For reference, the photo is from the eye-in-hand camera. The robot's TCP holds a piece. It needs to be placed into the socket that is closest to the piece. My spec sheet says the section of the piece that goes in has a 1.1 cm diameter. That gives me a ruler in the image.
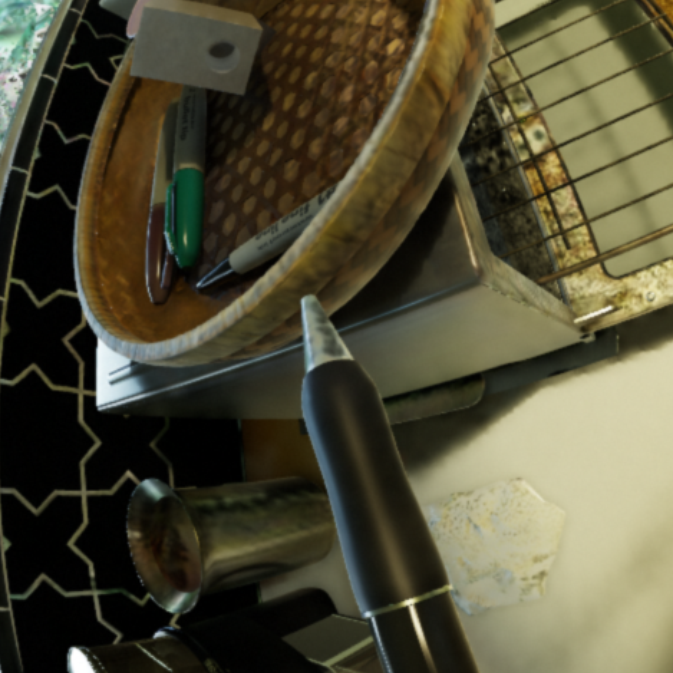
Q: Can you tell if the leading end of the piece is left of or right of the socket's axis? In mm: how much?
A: right, 7.1 mm

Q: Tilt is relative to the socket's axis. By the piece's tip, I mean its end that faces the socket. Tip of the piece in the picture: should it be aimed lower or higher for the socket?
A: lower

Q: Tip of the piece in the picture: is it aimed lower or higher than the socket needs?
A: higher

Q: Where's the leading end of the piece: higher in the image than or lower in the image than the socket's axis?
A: lower

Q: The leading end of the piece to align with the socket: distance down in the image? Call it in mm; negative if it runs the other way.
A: -4.7
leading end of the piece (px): [308, 300]
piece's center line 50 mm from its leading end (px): [412, 616]
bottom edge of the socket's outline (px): [224, 73]
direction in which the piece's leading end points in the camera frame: [-0.26, -0.69, 0.68]
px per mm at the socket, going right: 2.2
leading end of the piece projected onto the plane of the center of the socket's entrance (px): [238, 64]
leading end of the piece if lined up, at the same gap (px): [263, 285]
